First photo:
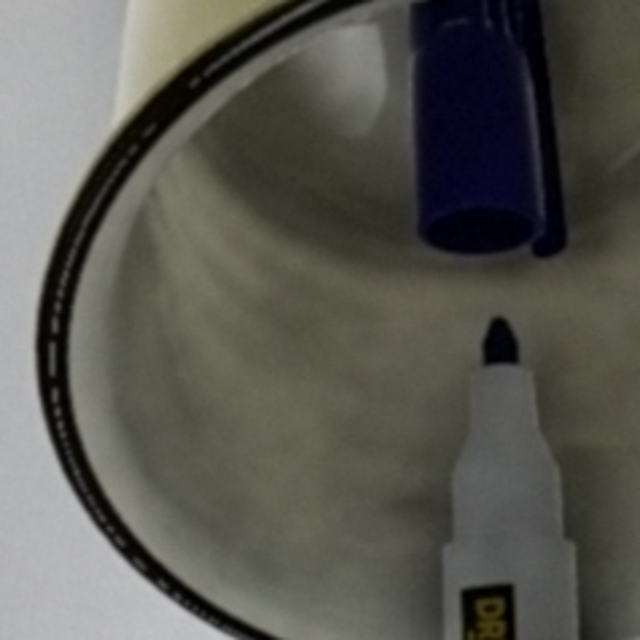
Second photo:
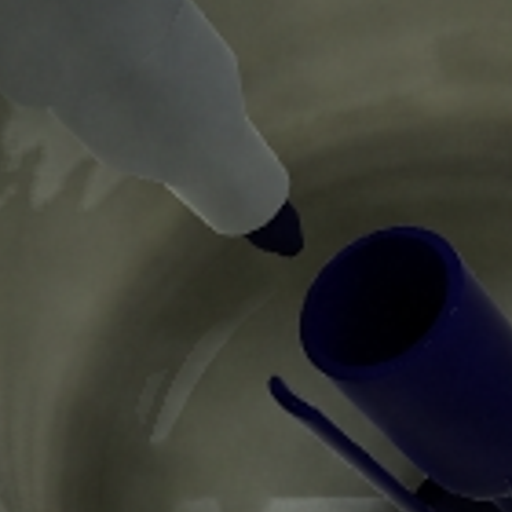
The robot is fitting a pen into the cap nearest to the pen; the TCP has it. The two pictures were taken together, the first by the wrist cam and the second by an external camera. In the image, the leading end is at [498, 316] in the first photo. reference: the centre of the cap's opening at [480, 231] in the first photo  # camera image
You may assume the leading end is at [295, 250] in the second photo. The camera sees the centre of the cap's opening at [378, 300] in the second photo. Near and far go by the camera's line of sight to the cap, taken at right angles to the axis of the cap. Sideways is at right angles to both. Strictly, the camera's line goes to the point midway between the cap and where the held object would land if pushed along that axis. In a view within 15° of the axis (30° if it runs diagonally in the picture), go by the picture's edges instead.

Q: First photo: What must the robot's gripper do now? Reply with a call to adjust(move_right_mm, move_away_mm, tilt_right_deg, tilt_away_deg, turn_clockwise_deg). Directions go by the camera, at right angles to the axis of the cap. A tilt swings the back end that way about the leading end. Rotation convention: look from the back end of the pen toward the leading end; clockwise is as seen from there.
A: adjust(-1.6, -1.7, 0, 1, 0)

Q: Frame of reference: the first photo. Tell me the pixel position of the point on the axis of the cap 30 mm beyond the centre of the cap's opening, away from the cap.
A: [493, 469]

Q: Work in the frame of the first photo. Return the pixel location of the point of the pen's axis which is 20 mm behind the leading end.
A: [506, 476]

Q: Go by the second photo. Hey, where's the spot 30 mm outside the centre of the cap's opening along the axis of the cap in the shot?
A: [185, 83]

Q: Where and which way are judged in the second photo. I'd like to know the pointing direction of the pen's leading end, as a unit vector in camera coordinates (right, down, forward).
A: [0.33, 0.53, 0.78]

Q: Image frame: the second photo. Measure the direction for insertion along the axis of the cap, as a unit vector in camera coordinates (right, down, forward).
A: [0.34, 0.52, 0.78]

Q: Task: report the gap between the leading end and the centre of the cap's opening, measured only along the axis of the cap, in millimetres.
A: 10.5

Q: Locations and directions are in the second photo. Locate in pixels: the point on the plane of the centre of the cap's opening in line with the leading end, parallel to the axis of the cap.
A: [357, 317]

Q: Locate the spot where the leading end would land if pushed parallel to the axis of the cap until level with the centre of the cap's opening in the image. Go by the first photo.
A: [493, 236]

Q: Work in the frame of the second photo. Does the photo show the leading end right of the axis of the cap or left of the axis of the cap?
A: left
